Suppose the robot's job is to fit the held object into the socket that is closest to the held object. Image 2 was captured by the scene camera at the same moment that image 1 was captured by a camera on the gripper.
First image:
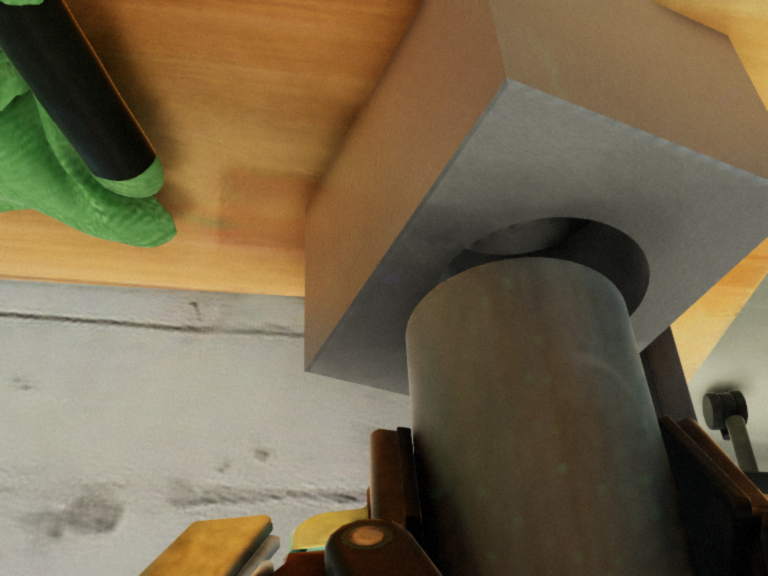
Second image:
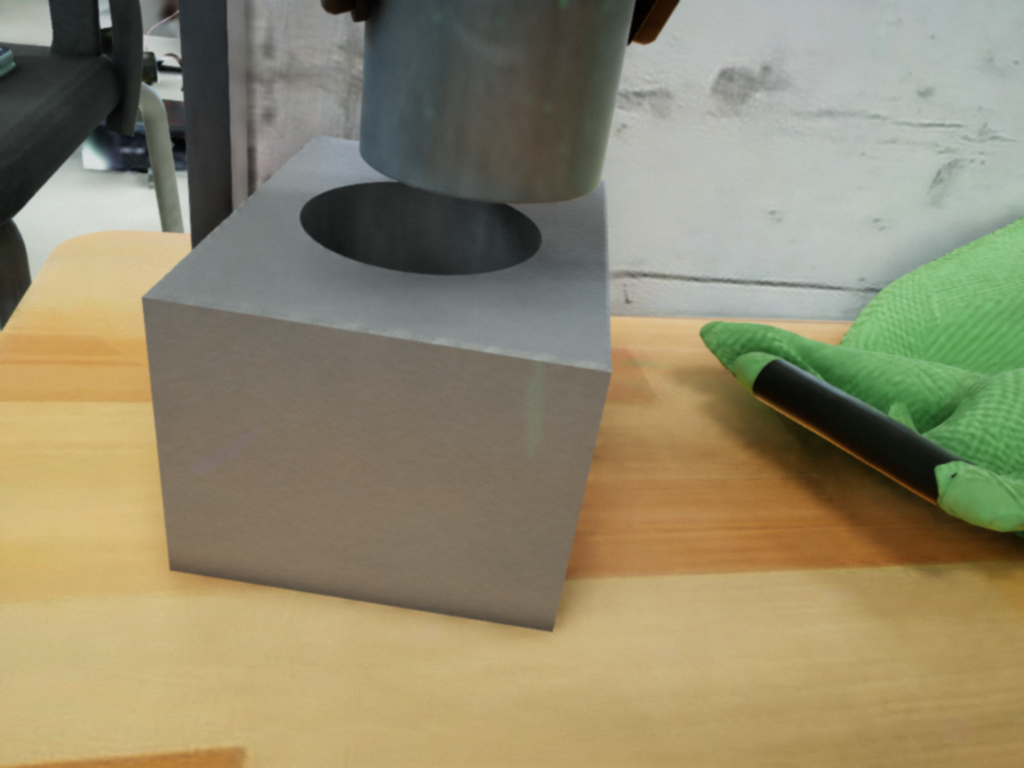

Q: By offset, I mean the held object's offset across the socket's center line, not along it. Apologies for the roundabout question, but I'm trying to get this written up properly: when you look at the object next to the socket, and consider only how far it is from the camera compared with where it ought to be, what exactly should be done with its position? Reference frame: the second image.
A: Move it farther from the camera
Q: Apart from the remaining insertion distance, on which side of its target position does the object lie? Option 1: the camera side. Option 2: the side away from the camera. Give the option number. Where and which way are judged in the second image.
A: 1
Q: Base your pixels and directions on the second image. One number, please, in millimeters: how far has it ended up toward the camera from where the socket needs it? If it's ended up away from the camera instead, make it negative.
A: +2.6 mm
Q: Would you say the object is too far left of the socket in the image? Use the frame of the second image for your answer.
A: No
